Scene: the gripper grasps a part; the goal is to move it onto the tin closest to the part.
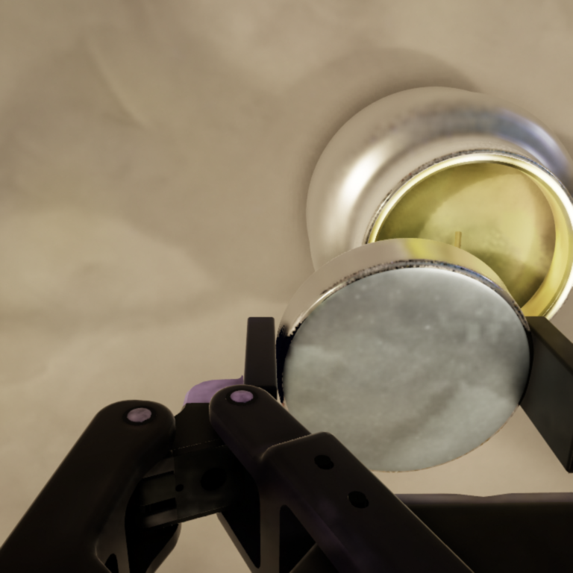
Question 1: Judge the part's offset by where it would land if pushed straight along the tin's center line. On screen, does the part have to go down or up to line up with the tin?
Up
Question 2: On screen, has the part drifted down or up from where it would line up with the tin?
Down
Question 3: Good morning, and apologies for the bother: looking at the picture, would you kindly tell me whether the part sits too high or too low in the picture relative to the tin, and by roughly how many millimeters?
Too low, by 21.7 mm
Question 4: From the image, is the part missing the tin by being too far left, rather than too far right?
Yes
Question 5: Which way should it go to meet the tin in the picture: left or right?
Right
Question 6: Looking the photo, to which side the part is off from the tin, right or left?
Left
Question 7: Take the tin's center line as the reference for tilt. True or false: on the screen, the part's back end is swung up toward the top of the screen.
False
